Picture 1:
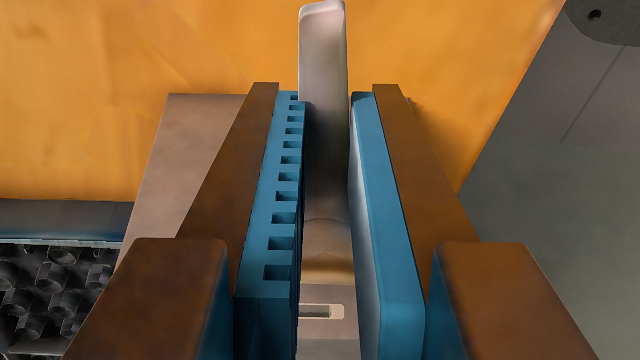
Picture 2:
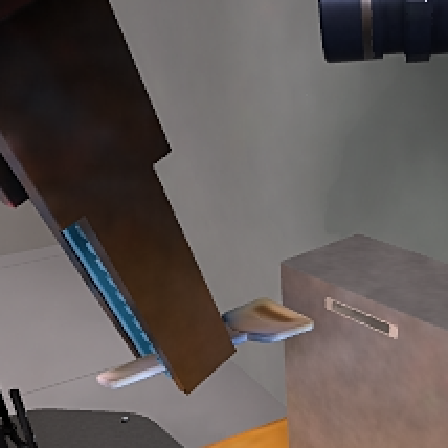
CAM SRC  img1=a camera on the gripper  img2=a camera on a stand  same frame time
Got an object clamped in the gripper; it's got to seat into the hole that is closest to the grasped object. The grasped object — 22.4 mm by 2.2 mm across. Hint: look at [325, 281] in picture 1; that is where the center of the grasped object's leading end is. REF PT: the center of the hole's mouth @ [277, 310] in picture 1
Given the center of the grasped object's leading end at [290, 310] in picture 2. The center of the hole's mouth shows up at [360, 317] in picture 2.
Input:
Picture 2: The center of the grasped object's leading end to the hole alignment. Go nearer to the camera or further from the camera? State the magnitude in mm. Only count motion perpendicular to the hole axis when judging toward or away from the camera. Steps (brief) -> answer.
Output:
Picture 2: leading end at [290, 310], hole at [360, 317]
Picture 1: leading end at [325, 281], hole at [277, 310]
Let g be the gap along the axis, d the offset away from picture 2's camera, and s the offset downward in picture 2
s ≈ -9.6 mm
In picture 2 it looks 17.3 mm out along the axis: 0.74 g + 0.67 d + 0.02 s = 17.3
In picture 1 it looks 9.3 mm across the axis (right is positive): 0.89 d - 0.45 s = 9.3
Solving: g = 18.6 mm, d = 5.6 mm
=> 5.6 mm nearer
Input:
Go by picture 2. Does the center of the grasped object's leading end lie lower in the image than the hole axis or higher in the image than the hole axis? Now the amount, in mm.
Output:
9.6 mm higher
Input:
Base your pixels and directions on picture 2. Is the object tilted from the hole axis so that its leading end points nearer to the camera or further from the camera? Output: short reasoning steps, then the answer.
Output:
If it were straight, the object would be seen about 53° from end-on
It's seen about 51° from end-on
Its tail end leans 53 - 51 = 2° nearer to the camera, so its leading end points further from the camera
=> Further
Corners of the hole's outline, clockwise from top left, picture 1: [225, 303], [331, 305], [331, 317], [223, 315]
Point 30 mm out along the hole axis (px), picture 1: [271, 222]
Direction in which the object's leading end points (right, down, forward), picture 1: [0.00, 0.66, 0.75]
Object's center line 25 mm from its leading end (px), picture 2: [220, 337]
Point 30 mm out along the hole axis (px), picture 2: [284, 352]
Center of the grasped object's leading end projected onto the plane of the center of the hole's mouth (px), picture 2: [335, 291]
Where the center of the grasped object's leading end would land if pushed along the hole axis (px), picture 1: [323, 331]
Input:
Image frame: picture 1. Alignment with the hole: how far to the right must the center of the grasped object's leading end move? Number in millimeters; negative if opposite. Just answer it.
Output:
-9.7
